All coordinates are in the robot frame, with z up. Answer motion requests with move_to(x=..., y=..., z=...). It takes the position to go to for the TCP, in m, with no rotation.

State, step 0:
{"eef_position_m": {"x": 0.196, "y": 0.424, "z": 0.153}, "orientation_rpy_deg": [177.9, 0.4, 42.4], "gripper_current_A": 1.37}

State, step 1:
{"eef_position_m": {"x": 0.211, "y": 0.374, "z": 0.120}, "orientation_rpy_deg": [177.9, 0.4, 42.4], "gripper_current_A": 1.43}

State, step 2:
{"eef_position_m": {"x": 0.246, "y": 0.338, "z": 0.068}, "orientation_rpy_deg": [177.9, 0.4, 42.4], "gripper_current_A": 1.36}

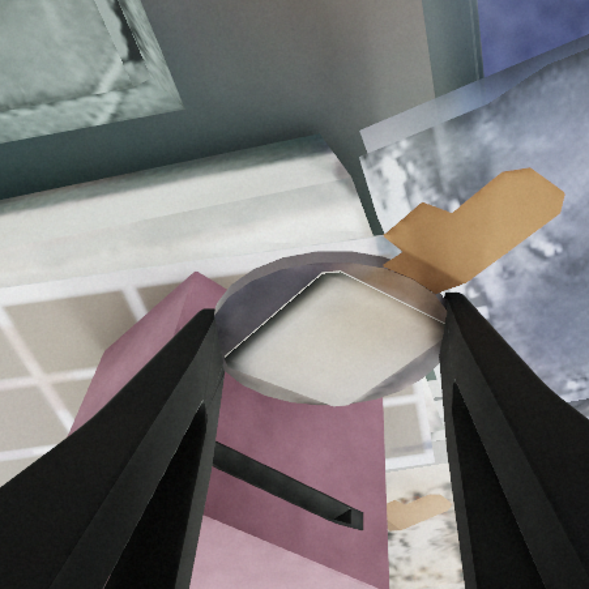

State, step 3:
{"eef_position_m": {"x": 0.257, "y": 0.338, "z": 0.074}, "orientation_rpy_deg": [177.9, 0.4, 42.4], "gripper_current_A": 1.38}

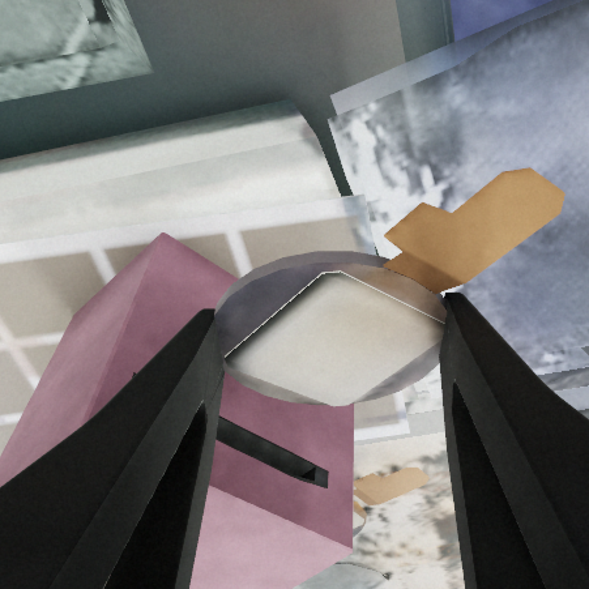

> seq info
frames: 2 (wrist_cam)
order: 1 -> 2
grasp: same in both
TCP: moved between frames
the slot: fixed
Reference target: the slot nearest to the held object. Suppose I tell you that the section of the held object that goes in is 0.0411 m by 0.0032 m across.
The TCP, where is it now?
{"x": 0.257, "y": 0.338, "z": 0.074}
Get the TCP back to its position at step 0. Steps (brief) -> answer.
Now at {"x": 0.257, "y": 0.338, "z": 0.074}
Move by {"x": -0.061, "y": 0.086, "z": 0.079}
x: 0.257 - 0.061 = 0.196
y: 0.338 + 0.086 = 0.424
z: 0.074 + 0.079 = 0.153
So: move_to(x=0.196, y=0.424, z=0.153)
